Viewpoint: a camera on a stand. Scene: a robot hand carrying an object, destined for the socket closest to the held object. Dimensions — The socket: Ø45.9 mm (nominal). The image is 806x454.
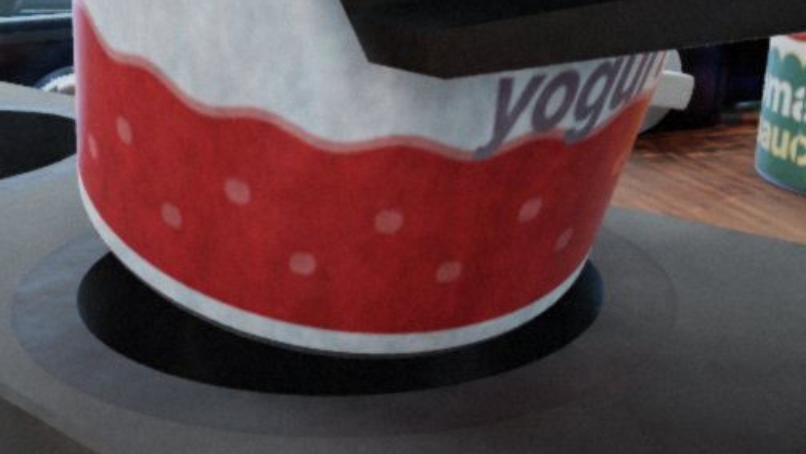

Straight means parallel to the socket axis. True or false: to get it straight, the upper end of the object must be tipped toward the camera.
False
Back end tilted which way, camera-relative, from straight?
Toward the camera.
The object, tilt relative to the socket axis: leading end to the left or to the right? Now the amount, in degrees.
9 degrees left
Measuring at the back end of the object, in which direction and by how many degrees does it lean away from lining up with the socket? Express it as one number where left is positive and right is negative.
-9°
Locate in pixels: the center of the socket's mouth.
x=334, y=274
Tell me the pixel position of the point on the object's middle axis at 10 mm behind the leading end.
x=350, y=82
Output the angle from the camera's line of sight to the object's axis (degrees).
55
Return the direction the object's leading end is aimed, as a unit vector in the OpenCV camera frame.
[-0.08, 0.75, 0.65]
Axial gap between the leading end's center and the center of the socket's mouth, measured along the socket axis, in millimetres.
8.4 mm
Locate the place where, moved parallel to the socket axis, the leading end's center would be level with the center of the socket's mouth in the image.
x=335, y=272
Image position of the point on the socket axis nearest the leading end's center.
x=332, y=184
